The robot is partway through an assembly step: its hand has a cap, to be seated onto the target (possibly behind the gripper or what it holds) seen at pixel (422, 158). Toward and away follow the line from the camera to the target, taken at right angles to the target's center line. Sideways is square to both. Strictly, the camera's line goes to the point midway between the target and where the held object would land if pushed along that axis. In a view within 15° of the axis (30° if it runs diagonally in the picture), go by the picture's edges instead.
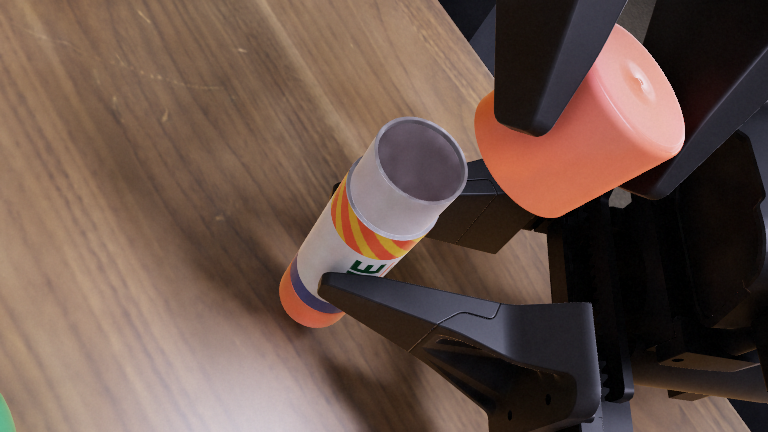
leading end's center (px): [526, 153]
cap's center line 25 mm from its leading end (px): [639, 81]
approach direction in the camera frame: [-0.36, 0.44, 0.82]
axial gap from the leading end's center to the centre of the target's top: 28.4 mm
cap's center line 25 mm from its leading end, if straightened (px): [612, 71]
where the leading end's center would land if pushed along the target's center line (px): [458, 218]

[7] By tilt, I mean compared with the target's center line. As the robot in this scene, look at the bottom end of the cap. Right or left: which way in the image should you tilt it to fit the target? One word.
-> right

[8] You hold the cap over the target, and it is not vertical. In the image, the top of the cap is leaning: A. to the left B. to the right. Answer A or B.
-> B

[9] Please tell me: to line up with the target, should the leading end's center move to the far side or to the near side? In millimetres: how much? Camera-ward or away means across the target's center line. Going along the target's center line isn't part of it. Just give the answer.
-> far side, 6.0 mm

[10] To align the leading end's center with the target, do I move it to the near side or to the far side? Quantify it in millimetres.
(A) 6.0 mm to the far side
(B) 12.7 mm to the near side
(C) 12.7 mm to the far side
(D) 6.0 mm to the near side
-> A

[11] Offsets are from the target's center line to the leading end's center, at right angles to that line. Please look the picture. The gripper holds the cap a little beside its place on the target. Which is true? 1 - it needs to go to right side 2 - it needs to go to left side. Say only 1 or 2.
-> 2

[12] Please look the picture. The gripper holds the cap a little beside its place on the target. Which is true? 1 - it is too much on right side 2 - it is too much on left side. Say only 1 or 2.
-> 1

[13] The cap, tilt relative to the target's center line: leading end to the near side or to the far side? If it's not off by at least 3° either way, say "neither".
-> near side

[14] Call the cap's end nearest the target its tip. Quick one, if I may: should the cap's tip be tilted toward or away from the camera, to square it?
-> Away
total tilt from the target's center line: 14°
